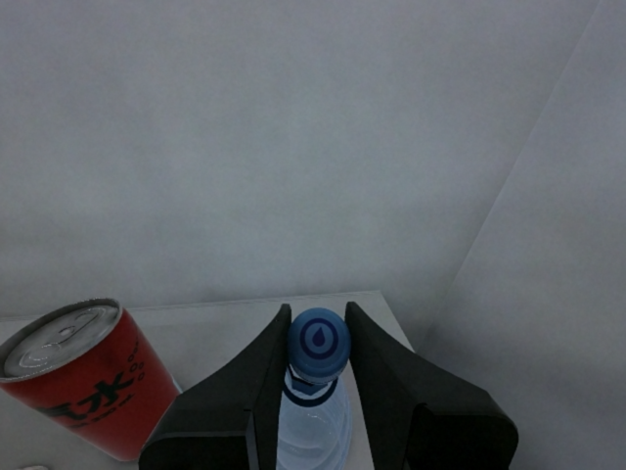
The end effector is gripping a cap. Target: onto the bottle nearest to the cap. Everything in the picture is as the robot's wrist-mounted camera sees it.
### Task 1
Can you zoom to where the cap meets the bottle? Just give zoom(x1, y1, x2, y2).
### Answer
zoom(250, 320, 380, 450)
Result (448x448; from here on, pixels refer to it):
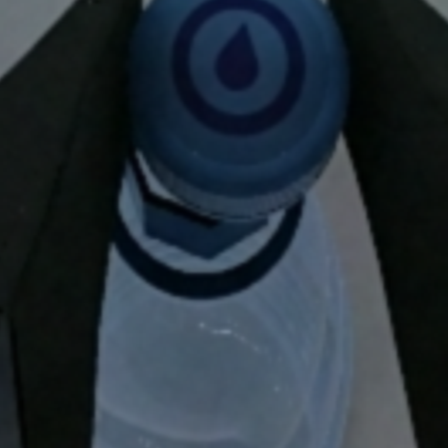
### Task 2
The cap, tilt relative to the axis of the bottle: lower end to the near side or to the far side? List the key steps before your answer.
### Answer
Lower end at (235, 91)
10 mm back along its center line: (237, 67)
If it were straight, that would be at (238, 50)
The difference has a component of 15.7 px to the near side
At about 6.77 px/mm, that's 15.7 / 6.77 = 2.3 mm
Its upper end leans asin(2.3 / 10) = 13° that way, so its lower end points to the far side
So: Far side
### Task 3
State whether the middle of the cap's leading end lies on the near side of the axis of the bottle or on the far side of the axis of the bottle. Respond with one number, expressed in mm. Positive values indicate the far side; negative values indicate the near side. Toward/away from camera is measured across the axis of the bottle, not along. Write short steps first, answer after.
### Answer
Lower end at (235, 91), bottle at (203, 128)
Gap along the axis ≈ 6.3 mm
Pushed straight on, it lands at (233, 114)
Its miss has a component of 15.7 px to the far side
Scale that way ≈ 6.78 px/mm
Offset = 15.7 / 6.78 = 2.3 mm
So: 2.3
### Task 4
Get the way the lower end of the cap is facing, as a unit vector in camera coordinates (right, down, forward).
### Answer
[-0.01, 0.73, 0.68]
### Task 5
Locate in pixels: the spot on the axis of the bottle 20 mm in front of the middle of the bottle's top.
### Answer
(206, 48)
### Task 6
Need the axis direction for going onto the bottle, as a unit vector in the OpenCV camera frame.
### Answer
[-0.03, 0.87, 0.49]
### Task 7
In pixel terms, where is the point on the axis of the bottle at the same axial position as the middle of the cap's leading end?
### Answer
(204, 105)
